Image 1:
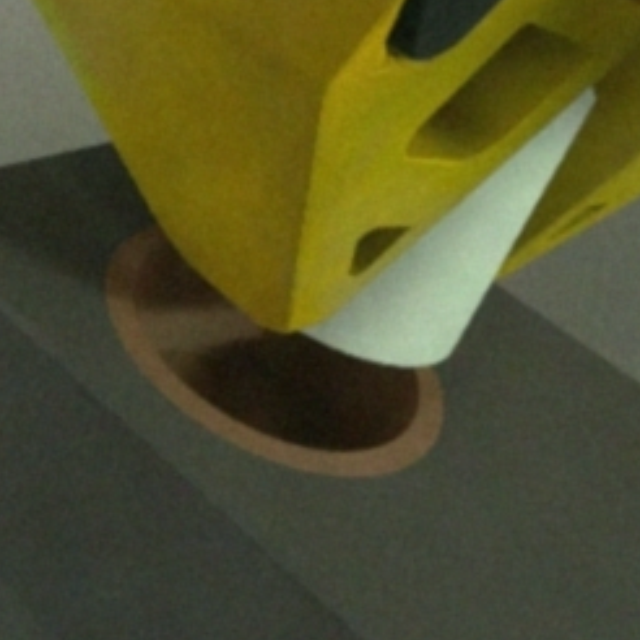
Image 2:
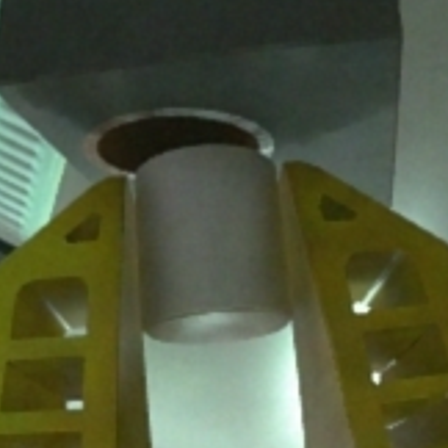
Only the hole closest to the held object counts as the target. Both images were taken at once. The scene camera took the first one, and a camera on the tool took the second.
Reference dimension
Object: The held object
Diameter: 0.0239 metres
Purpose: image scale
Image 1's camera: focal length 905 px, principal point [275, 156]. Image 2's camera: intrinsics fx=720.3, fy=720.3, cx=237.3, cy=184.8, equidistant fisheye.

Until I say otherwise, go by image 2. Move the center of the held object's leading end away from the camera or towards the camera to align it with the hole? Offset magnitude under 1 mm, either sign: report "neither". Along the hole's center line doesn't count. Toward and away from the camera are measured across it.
neither
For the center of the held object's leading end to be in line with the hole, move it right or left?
left
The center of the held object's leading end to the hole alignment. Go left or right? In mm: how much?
5 mm left
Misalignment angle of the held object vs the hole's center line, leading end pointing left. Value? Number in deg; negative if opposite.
3
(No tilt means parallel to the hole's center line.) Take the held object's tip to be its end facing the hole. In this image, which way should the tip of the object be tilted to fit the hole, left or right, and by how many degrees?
Right, 3 degrees
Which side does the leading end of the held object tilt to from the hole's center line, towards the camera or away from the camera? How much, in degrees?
4° away
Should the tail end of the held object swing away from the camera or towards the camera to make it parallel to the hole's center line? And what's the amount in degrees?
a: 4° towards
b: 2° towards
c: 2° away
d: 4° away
d
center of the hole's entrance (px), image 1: [280, 330]
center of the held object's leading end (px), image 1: [335, 280]
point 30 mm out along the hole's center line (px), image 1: [437, 37]
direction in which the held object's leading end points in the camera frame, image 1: [-0.40, 0.86, 0.31]
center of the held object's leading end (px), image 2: [205, 177]
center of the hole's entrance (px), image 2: [178, 150]
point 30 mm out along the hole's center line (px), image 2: [179, 326]
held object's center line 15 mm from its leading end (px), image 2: [212, 262]
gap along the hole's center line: 5 mm
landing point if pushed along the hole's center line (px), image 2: [205, 150]
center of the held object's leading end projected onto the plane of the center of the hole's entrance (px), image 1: [312, 321]
